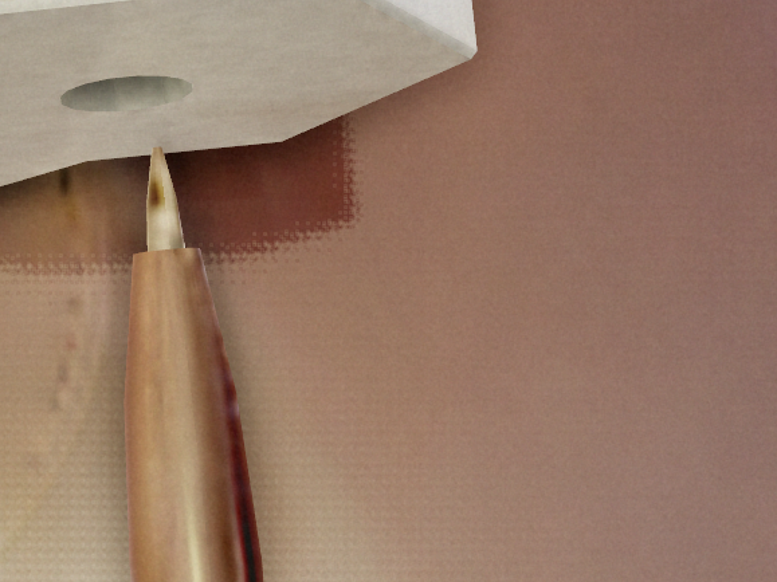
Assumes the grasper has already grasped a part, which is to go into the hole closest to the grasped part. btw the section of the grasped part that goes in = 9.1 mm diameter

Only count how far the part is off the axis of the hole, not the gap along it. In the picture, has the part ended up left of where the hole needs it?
No
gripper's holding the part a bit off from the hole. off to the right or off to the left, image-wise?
to the right
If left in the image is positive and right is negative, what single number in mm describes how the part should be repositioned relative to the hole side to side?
+2 mm
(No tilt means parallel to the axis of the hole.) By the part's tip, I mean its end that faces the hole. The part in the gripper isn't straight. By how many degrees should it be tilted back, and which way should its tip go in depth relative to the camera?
4°, tip away from the camera
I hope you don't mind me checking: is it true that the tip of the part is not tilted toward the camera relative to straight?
No
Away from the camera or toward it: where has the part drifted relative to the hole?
Away from it
